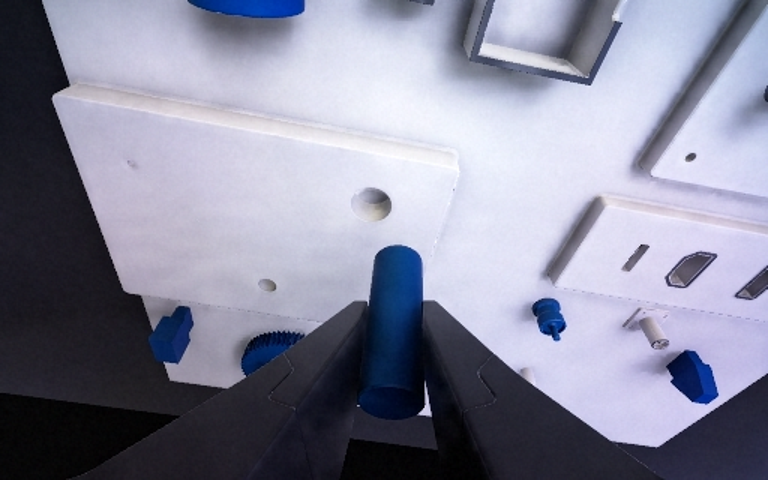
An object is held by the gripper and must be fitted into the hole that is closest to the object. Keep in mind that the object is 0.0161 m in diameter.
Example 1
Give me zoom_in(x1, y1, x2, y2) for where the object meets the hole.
zoom_in(150, 110, 520, 480)
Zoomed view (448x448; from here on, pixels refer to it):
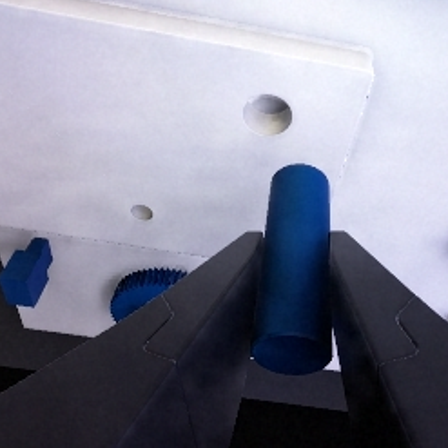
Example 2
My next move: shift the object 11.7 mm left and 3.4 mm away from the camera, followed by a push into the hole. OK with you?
Yes. It's already straight, so go ahead.
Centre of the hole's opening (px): (267, 116)
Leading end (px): (300, 184)
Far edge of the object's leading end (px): (297, 205)
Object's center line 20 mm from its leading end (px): (297, 240)
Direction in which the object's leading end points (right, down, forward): [0.06, -0.63, 0.77]
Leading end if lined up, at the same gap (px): (257, 190)
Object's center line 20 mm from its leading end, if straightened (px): (298, 240)
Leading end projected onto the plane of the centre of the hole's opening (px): (302, 110)
